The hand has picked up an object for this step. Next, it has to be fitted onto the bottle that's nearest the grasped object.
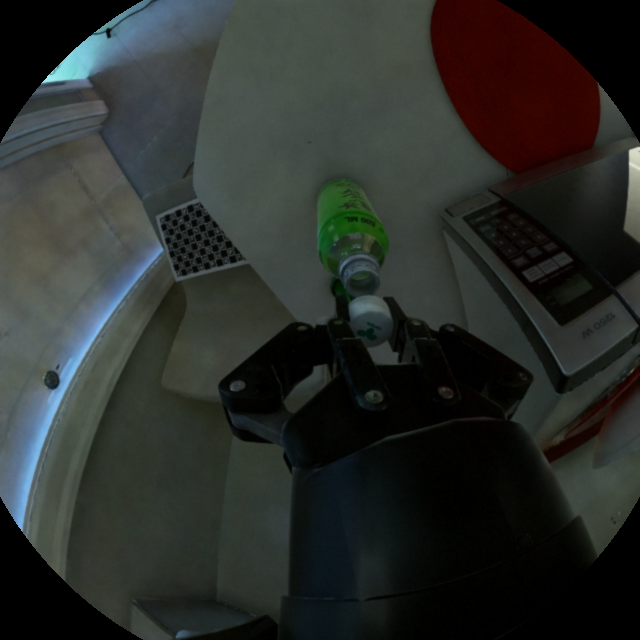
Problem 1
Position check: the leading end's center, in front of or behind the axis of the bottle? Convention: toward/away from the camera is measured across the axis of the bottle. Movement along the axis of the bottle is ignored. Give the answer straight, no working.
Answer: Behind
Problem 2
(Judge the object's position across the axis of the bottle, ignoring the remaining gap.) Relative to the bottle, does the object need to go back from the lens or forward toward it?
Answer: Forward toward the lens, 3.7 mm.
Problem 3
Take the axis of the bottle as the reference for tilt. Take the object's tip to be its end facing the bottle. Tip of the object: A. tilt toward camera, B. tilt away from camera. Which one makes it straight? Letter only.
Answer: A
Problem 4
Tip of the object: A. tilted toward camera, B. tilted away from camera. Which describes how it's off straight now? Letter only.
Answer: B
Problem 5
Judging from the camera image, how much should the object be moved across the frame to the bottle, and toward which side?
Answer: 1.7 mm toward the right
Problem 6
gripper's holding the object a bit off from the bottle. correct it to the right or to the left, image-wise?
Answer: to the right
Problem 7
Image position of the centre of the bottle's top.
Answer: (362, 285)
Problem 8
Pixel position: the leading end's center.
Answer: (366, 313)
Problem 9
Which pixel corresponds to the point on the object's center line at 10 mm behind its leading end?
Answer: (368, 323)
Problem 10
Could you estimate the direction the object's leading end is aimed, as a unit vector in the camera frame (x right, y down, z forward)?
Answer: [0.01, -0.61, 0.79]
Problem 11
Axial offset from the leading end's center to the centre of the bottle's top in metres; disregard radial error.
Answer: 0.0261 m
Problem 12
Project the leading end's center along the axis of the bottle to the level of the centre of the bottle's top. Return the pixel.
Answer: (361, 289)
